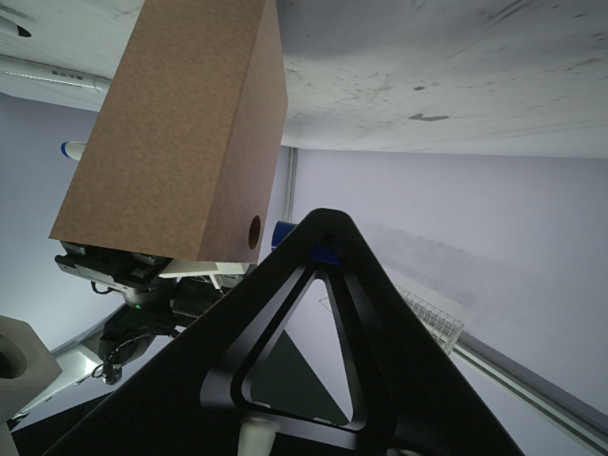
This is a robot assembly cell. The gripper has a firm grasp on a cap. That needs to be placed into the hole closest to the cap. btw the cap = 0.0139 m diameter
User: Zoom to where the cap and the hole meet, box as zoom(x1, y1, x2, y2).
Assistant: zoom(210, 200, 310, 300)
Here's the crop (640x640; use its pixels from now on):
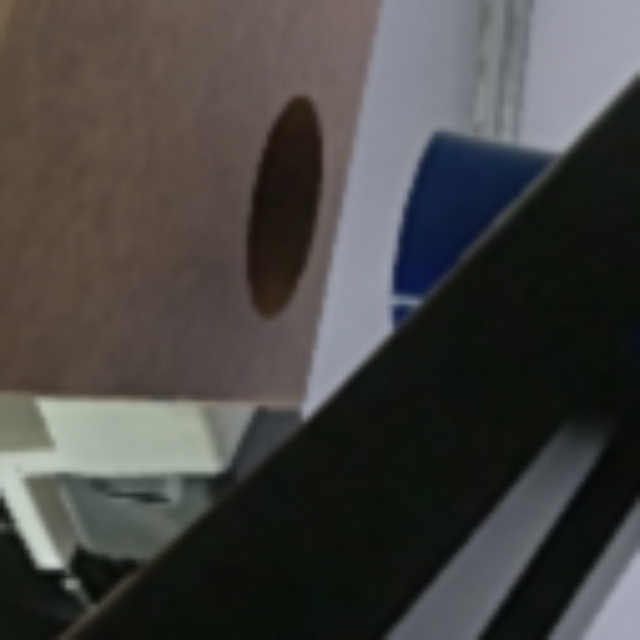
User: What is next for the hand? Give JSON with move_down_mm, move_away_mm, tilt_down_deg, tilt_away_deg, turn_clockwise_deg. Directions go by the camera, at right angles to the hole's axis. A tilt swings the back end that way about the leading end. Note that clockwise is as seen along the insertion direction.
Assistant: {"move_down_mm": -0.3, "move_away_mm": -1.8, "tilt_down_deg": -3, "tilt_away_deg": 0, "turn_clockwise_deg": 0}
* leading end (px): [420, 232]
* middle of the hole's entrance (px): [288, 207]
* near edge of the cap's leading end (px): [398, 228]
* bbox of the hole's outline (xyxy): [246, 95, 322, 320]
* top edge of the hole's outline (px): [306, 95]
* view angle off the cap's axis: 79 deg
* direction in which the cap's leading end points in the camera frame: [-0.98, -0.19, 0.06]
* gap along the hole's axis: 8.5 mm
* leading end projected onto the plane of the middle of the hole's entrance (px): [295, 213]
